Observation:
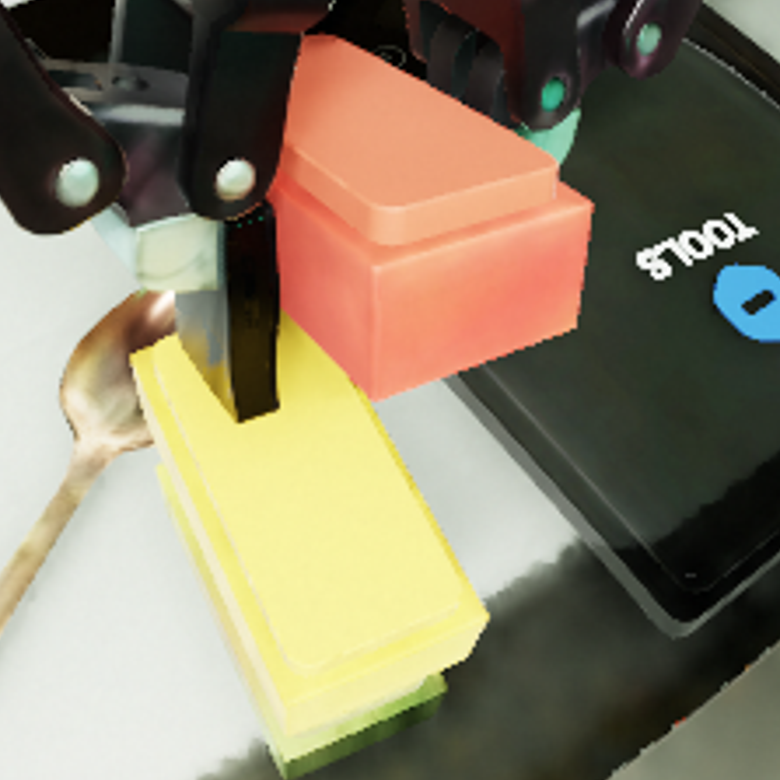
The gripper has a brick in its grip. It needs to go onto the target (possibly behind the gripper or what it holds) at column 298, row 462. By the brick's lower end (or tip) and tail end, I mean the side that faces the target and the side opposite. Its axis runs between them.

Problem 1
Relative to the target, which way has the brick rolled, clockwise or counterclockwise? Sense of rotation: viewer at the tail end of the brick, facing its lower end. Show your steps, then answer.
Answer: Across its lower end, its midline runs from (254, 283) to (442, 226)
Matched to the target, that would run from (251, 279) to (446, 230)
So it's rolled about 4° counterclockwise
Final answer: Counterclockwise

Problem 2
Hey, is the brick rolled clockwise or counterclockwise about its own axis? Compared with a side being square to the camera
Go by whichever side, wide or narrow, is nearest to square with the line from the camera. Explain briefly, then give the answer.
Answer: Across its lower end, its midline runs from (254, 283) to (442, 226)
Square to the camera, that would run from (243, 253) to (461, 253)
So it's rolled about 31° counterclockwise
Final answer: Counterclockwise

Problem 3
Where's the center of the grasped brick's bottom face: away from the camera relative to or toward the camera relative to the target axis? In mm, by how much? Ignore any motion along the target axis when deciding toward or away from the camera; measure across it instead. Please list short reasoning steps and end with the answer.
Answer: Lower end at (352, 253), target at (298, 462)
Gap along the axis ≈ 16.8 mm
Pushed straight on, it lands at (346, 321)
Its miss has a component of 144.2 px away from the camera
Scale that way ≈ 5.51 px/mm
Offset = 144.2 / 5.51 = 26.2 mm
Final answer: Away, 26.2 mm

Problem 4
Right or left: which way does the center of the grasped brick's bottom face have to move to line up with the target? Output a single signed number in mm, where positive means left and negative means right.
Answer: 5.9

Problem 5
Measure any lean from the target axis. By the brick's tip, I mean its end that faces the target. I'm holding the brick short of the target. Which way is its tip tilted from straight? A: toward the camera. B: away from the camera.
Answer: A

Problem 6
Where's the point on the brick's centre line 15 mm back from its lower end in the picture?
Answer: (351, 160)

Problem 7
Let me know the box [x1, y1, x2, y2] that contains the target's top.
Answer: [143, 287, 475, 677]

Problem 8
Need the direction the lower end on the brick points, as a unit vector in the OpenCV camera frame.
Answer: [0.05, 0.75, 0.66]
